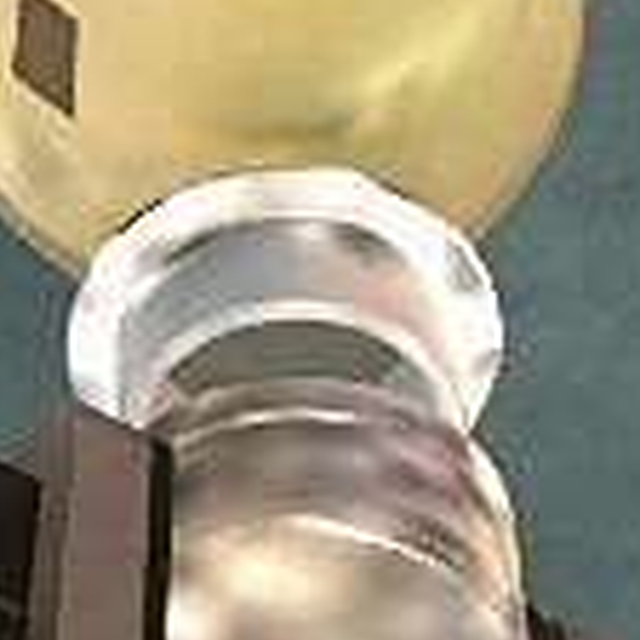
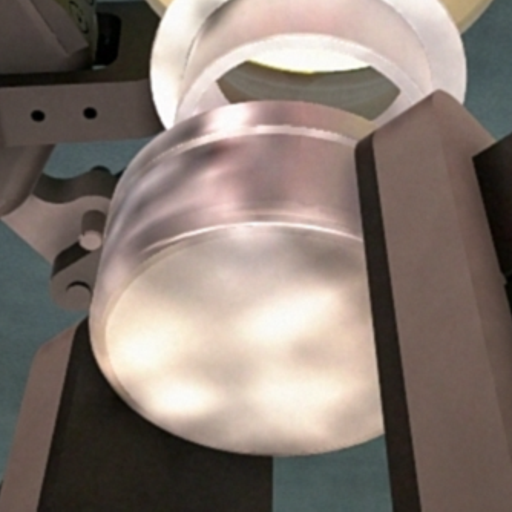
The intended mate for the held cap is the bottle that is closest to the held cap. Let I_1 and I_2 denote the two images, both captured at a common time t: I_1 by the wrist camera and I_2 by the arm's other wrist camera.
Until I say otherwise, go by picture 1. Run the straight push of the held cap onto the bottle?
Not yet. Shift the held cap 2 mm away from the viewer. Then slide it straight on.
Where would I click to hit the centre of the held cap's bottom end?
(296, 544)
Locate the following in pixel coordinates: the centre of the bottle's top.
(292, 447)
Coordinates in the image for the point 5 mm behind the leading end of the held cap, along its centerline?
(299, 598)
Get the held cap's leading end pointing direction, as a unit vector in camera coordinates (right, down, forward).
[0.04, -0.52, 0.85]
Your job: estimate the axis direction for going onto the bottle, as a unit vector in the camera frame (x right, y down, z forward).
[0.01, -0.52, 0.86]
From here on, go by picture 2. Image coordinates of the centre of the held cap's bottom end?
(281, 236)
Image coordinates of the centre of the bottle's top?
(305, 151)
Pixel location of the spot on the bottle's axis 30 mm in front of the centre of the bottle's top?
(296, 417)
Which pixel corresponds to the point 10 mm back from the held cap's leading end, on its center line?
(276, 329)
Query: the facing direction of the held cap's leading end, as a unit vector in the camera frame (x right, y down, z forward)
[-0.01, -0.61, 0.79]
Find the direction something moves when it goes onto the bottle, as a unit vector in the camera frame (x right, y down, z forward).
[-0.01, -0.59, 0.80]
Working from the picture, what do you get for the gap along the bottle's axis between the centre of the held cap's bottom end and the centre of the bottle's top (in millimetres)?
12
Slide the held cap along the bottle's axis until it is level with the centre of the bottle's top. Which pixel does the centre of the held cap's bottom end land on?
(286, 151)
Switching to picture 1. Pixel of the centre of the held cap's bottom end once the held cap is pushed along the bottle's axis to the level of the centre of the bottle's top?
(284, 428)
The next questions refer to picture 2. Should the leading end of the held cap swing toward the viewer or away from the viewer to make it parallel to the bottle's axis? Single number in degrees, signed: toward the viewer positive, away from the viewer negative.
-1
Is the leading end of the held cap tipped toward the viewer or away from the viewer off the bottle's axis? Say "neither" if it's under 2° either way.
neither
